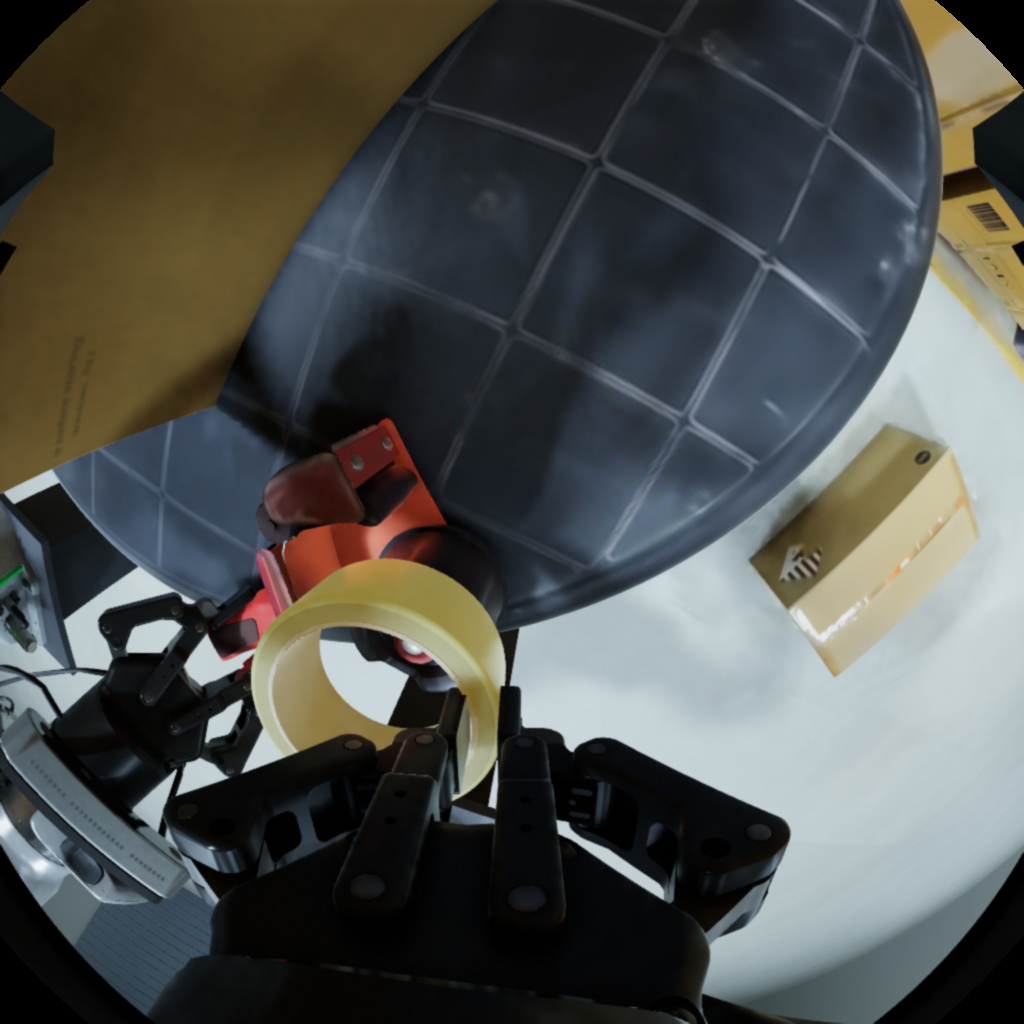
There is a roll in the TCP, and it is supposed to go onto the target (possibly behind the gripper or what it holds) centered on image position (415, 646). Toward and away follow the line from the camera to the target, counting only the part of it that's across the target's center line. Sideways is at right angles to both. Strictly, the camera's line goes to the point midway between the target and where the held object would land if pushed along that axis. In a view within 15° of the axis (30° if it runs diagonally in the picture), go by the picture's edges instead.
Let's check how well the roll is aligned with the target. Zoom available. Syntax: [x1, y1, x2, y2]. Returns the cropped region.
[240, 540, 580, 880]
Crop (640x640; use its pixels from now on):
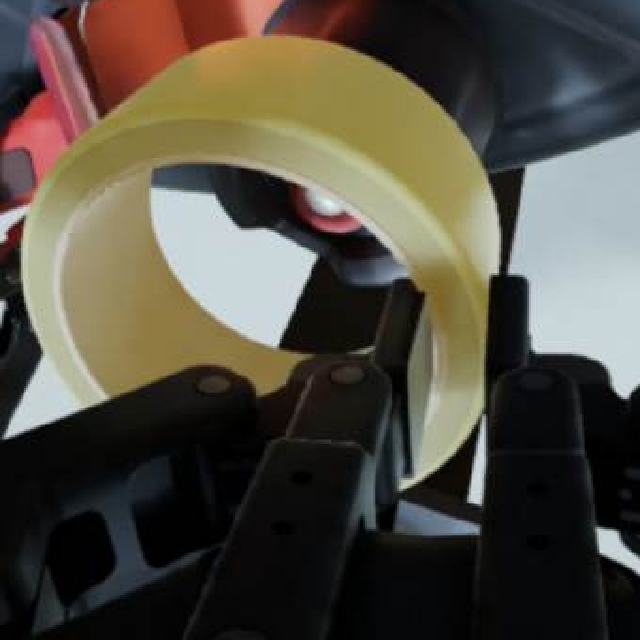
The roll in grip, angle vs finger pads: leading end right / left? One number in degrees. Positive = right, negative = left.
0
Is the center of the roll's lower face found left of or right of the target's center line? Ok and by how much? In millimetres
Left, 4.6 mm
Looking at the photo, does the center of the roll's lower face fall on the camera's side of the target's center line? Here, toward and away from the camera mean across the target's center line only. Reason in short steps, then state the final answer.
Leading end at [296, 227], target at [329, 201]
Gap along the axis ≈ 17.2 mm
Pushed straight on, it lands at [317, 186]
Its miss has a component of 7.5 px towards the camera
Scale that way ≈ 2.82 px/mm
Offset = 7.5 / 2.82 = 2.7 mm
Answer: Yes
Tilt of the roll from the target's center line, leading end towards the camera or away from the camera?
Away
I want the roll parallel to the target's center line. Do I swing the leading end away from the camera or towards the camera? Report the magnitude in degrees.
Towards, 13 deg
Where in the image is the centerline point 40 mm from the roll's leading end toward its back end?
[250, 317]
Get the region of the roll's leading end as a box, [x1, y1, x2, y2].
[112, 33, 499, 385]
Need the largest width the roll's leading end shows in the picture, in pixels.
400 px
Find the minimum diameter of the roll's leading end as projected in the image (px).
335 px
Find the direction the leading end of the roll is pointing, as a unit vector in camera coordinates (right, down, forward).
[0.01, -0.16, 0.99]
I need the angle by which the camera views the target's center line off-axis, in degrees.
42 deg
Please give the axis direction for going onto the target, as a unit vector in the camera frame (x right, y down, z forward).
[0.11, -0.36, 0.93]
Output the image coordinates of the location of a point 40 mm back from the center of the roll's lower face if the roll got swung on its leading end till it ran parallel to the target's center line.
[237, 344]
